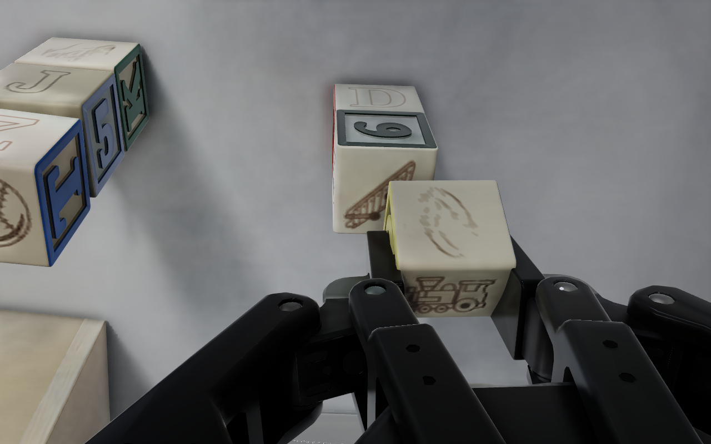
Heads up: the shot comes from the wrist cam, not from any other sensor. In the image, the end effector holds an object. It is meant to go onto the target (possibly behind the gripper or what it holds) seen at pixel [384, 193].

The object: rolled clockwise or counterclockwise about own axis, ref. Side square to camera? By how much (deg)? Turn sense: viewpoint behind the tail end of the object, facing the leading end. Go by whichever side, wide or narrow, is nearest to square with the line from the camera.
Clockwise, 14°
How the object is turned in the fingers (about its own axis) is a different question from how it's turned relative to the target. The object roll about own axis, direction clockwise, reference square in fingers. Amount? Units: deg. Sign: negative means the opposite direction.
1
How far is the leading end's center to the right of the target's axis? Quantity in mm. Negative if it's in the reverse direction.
14
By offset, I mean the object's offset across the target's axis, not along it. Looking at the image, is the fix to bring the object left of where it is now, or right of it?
The fix is to bring it left.
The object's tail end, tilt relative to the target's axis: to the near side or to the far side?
Far side
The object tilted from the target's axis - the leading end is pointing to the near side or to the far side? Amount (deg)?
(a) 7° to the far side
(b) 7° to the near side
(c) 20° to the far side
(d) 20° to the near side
d
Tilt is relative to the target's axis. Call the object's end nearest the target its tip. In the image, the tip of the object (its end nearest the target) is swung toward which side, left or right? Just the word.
right
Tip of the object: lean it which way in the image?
Left
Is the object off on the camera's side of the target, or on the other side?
the other side
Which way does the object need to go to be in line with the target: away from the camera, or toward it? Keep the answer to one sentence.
It needs to go toward the camera.
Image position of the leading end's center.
(435, 209)
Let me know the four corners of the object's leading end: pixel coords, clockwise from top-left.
(389, 178), (496, 177), (475, 236), (381, 237)
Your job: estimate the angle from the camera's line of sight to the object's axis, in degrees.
53°
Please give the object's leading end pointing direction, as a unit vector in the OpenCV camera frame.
[-0.04, -0.80, 0.60]
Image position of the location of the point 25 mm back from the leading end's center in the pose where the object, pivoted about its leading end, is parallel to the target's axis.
(451, 259)
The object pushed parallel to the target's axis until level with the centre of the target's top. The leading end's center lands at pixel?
(431, 197)
